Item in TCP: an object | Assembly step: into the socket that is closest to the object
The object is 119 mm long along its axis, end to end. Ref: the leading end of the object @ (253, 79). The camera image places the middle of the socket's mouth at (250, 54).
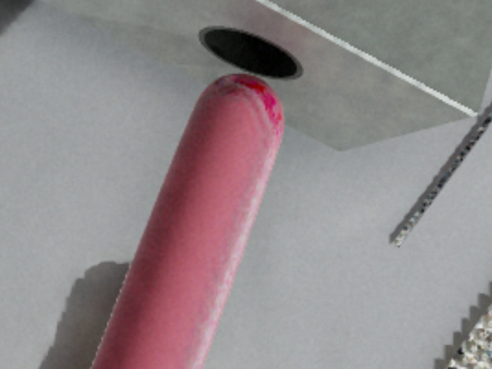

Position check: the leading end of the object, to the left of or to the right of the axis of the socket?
right

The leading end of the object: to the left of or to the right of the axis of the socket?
right

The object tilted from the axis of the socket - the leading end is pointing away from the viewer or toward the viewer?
away

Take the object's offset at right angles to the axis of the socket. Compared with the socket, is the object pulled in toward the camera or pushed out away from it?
Pushed out

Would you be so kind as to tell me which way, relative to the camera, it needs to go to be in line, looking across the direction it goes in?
Toward the camera

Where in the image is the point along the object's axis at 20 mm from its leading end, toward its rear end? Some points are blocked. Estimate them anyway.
(206, 207)

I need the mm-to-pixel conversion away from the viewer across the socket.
2.7

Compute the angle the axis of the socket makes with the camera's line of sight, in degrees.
68

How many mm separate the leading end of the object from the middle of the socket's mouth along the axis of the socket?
2.7 mm

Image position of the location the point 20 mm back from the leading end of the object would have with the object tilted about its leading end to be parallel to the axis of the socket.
(206, 208)

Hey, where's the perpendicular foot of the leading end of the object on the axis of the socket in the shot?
(244, 70)

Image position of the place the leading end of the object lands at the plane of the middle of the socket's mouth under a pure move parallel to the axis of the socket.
(259, 62)
